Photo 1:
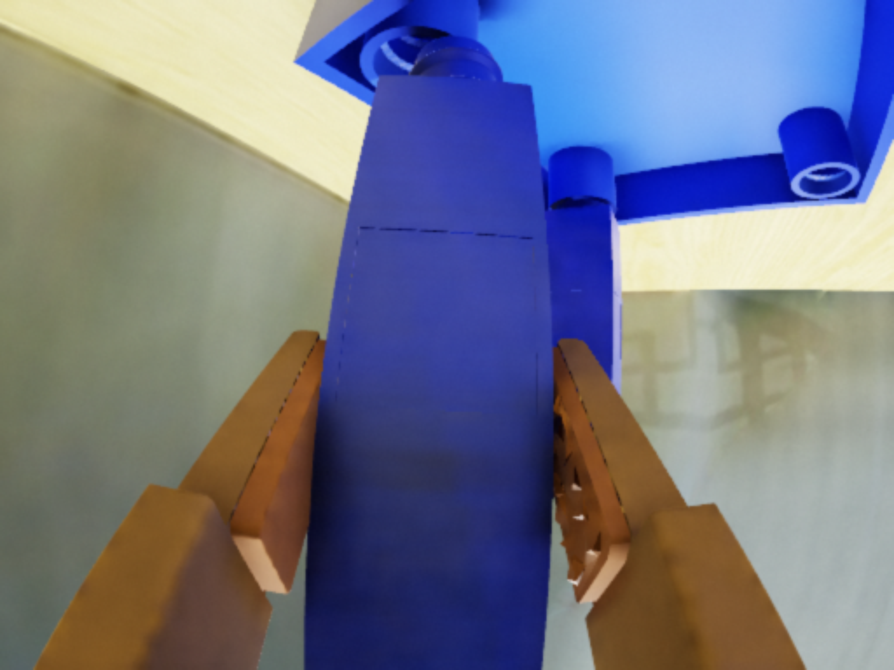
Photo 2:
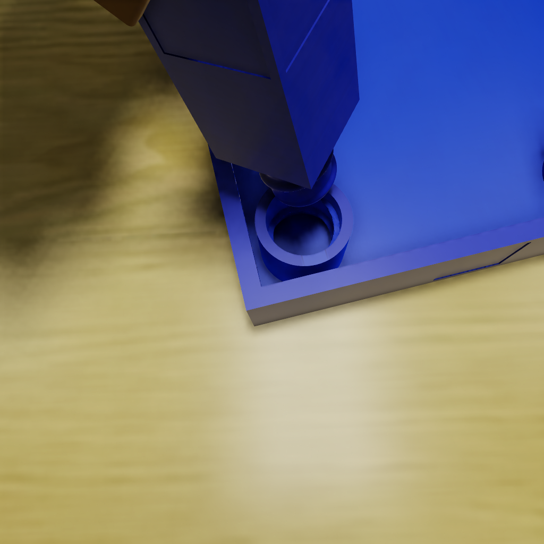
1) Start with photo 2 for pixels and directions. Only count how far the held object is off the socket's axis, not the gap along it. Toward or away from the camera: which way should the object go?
Toward the camera

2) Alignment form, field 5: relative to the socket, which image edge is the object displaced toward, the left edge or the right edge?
Left edge

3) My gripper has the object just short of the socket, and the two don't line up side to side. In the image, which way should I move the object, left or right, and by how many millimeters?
Right, 1 mm

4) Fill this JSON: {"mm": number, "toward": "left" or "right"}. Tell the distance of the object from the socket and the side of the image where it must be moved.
{"mm": 1, "toward": "right"}

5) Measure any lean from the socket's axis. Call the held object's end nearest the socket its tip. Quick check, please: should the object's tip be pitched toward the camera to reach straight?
No

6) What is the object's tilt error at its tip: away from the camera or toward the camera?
The tip is off by 6° toward the camera.

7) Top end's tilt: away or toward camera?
away

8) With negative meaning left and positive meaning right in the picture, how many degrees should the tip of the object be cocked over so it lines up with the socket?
-11°

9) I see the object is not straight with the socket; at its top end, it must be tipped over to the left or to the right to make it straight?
It must be tipped to the right.

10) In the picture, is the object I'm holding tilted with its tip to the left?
No
